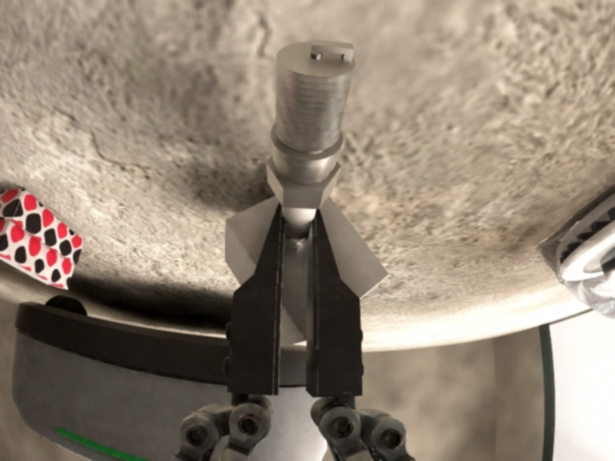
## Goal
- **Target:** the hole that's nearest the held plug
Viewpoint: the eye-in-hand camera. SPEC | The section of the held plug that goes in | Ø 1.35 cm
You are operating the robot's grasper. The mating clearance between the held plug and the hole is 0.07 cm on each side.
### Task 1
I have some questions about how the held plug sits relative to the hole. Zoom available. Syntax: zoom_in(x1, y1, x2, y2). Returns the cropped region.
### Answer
zoom_in(220, 140, 360, 280)
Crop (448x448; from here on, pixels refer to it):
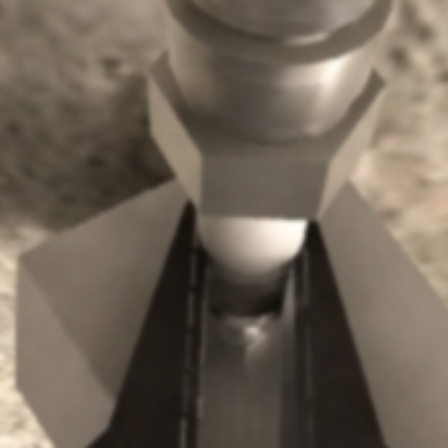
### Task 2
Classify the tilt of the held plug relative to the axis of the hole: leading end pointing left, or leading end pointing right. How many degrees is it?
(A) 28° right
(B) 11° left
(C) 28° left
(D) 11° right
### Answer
D
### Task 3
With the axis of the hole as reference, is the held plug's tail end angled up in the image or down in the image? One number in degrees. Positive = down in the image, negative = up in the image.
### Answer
-1
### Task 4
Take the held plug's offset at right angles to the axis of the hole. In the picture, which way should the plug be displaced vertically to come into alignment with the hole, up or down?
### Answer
Down
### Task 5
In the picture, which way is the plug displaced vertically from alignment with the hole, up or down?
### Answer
Up
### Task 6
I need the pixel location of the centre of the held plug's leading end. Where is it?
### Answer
x=240, y=324
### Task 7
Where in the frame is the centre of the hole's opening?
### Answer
x=304, y=368
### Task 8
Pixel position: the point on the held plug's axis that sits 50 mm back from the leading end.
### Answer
x=273, y=20
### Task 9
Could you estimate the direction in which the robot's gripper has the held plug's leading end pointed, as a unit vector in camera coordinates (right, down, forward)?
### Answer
[-0.08, 0.47, 0.88]
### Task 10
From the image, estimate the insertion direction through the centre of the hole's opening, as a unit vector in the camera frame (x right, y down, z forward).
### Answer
[-0.27, 0.43, 0.86]
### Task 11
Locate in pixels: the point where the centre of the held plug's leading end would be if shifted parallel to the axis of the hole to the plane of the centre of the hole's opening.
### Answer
x=235, y=334
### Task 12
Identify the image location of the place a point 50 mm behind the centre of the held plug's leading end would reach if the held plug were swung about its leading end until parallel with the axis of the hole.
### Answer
x=400, y=49
